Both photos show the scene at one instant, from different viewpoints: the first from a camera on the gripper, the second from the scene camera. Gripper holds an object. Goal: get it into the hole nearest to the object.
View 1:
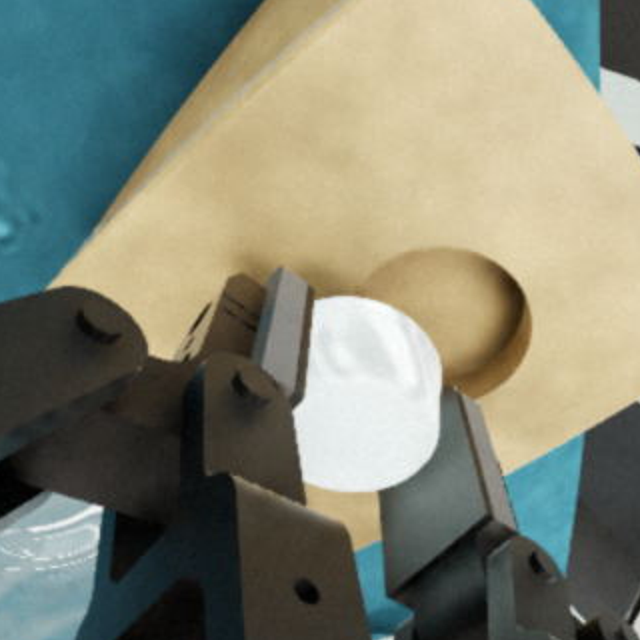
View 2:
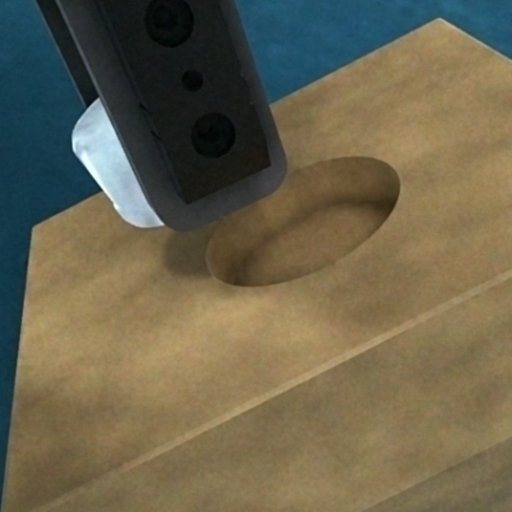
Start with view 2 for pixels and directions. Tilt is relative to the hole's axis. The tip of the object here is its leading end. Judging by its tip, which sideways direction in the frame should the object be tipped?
Left
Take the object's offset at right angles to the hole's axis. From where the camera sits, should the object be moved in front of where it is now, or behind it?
in front
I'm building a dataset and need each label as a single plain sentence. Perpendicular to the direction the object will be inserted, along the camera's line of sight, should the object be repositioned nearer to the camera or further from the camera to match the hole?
It should be repositioned nearer to the camera.
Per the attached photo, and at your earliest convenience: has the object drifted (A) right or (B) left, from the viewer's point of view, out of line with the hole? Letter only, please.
B
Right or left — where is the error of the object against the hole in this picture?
Left
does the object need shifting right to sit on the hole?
yes
